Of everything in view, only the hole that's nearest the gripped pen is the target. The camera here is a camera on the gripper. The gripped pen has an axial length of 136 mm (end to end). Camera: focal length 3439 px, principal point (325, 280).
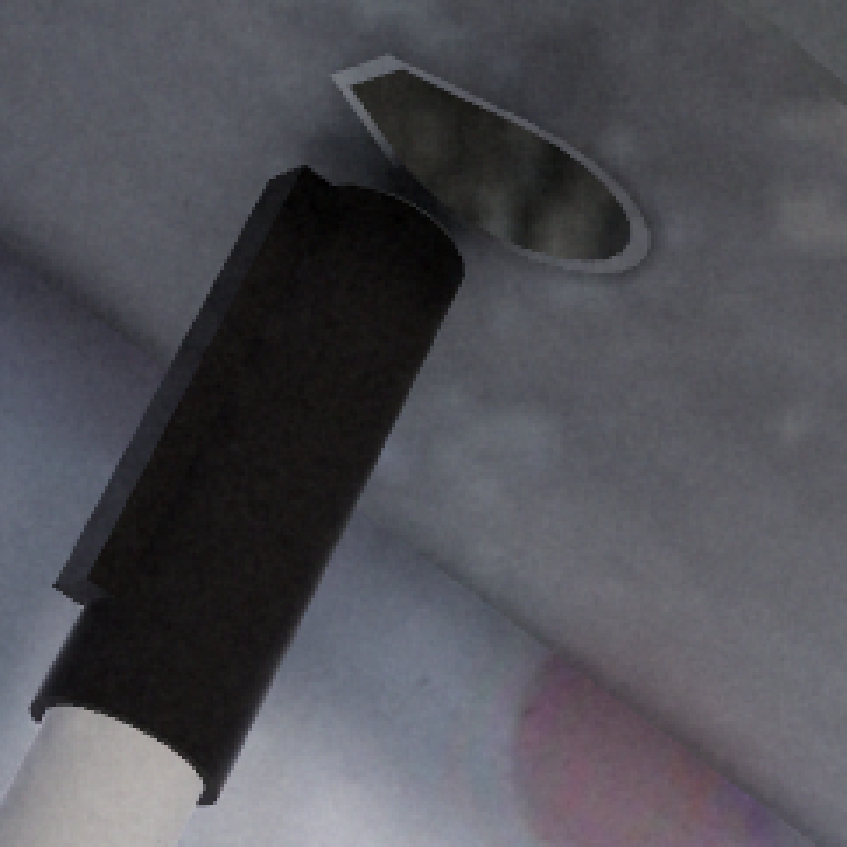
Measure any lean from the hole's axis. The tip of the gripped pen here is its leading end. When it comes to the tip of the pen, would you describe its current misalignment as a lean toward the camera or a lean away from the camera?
Away
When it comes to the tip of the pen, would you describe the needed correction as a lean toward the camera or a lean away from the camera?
Toward
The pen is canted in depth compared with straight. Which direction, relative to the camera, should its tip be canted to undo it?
Toward the camera
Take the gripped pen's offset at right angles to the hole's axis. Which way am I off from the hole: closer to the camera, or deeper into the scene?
Deeper into the scene.
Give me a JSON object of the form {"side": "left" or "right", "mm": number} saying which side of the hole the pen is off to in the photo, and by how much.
{"side": "left", "mm": 4.2}
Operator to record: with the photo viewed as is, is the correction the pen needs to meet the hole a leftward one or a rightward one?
Rightward
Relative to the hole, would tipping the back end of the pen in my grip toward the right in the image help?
No
